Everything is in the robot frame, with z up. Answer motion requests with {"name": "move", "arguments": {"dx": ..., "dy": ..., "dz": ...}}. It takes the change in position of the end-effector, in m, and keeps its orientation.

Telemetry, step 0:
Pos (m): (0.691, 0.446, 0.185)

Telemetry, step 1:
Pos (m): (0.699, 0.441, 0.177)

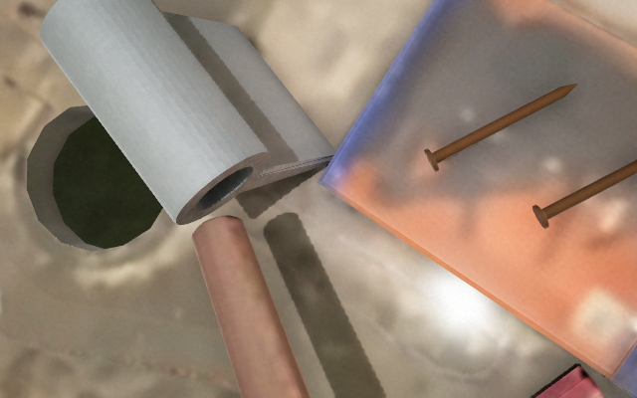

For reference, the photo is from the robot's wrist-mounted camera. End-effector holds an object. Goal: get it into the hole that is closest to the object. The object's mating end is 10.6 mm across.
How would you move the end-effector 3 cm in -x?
{"name": "move", "arguments": {"dx": -0.030, "dy": 0.000, "dz": 0.000}}
